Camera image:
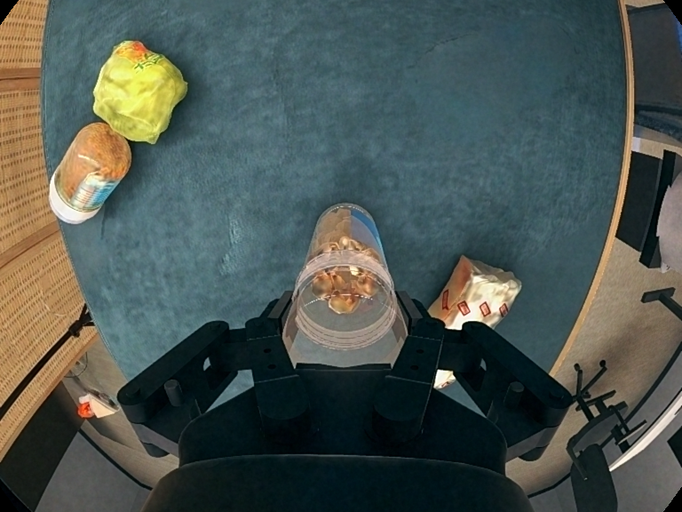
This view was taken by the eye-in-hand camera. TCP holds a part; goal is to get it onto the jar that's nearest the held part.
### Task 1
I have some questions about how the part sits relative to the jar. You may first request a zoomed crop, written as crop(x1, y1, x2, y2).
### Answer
crop(240, 160, 450, 370)
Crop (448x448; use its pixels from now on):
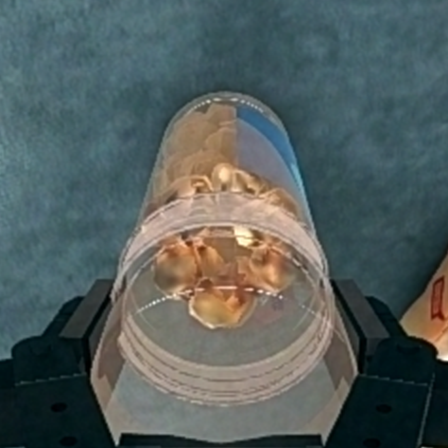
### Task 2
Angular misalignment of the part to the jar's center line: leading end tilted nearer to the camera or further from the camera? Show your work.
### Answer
If it were straight, the part would be seen about 40° from end-on
It's seen about 35° from end-on
Its back end leans 40 - 35 = 5° nearer to the camera, so its leading end points further from the camera
=> further
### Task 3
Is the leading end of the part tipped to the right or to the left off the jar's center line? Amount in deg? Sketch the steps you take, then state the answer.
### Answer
Leading end at (224, 361)
10 mm back along its center line: (224, 388)
If it were straight, that would be at (223, 391)
The difference has a component of 0.5 px to the right
At about 4.84 px/mm, that's 0.5 / 4.84 = 0.1 mm
Its back end leans asin(0.1 / 10) = 1° that way, so its leading end points to the left
=> left, 1°
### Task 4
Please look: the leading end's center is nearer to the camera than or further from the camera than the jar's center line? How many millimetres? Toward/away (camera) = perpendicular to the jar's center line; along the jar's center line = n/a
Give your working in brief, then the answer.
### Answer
Leading end at (224, 361), jar at (222, 324)
Gap along the axis ≈ 13.3 mm
Pushed straight on, it lands at (225, 325)
Its miss has a component of 1.1 px further from the camera
Scale that way ≈ 3.36 px/mm
Offset = 1.1 / 3.36 = 0.3 mm
=> further, 0.3 mm
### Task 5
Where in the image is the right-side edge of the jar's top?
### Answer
(336, 324)
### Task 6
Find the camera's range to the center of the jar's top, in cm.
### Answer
14.5 cm
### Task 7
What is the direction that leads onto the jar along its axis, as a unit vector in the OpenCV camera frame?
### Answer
[0.02, -0.43, 0.90]
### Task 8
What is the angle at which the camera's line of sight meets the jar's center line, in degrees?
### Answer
37°
